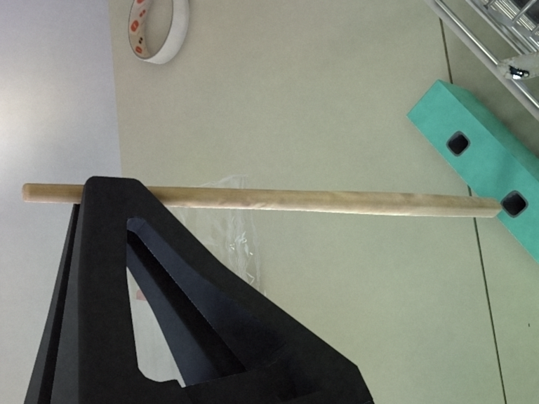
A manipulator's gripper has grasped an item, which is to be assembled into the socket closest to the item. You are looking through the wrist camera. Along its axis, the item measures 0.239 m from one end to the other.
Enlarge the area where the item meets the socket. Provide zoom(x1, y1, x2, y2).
zoom(429, 150, 539, 260)
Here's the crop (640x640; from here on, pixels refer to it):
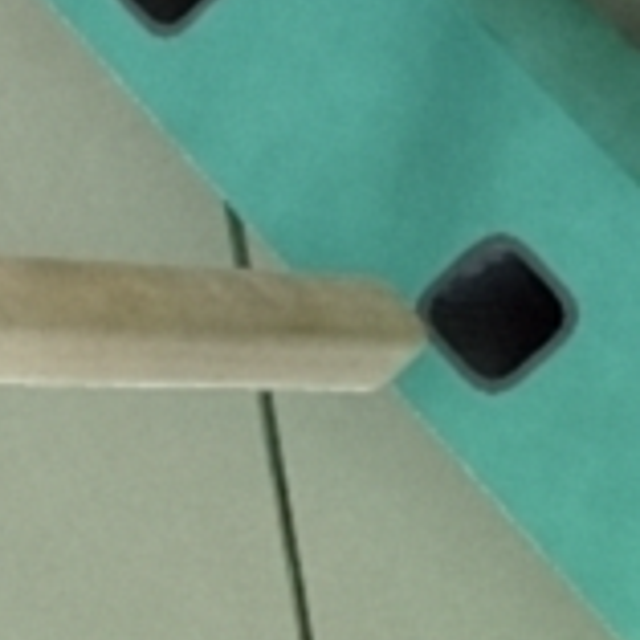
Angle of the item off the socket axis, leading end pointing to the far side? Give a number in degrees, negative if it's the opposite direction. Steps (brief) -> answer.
Leading end at (374, 333)
50 mm back along its center line: (87, 324)
If it were straight, that would be at (111, 322)
The difference has a component of 23.8 px to the far side
At about 11.73 px/mm, that's 23.8 / 11.73 = 2.0 mm
Its rear end leans asin(2.0 / 50) = 2° that way, so its leading end points to the near side
Answer: -2
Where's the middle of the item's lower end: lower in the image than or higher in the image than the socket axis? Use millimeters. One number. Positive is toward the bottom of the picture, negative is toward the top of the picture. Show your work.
Leading end at (374, 333), socket at (495, 313)
Gap along the axis ≈ 5.8 mm
Pushed straight in, it lands at (400, 334)
Its miss has a component of 25.9 px toward the bottom of the picture
Scale that way ≈ 11.05 px/mm
Offset = 25.9 / 11.05 = 2.3 mm
Answer: 2.3
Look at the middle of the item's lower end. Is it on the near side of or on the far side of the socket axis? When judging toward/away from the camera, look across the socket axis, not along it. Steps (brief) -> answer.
Leading end at (374, 333), socket at (495, 313)
Gap along the axis ≈ 5.8 mm
Pushed straight in, it lands at (400, 334)
Its miss has a component of 93.3 px to the far side
Scale that way ≈ 11.12 px/mm
Offset = 93.3 / 11.12 = 8.4 mm
Answer: far side
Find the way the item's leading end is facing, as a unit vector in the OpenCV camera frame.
[0.73, 0.02, 0.68]
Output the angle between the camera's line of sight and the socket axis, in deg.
21°
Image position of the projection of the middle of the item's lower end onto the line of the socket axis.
(470, 312)
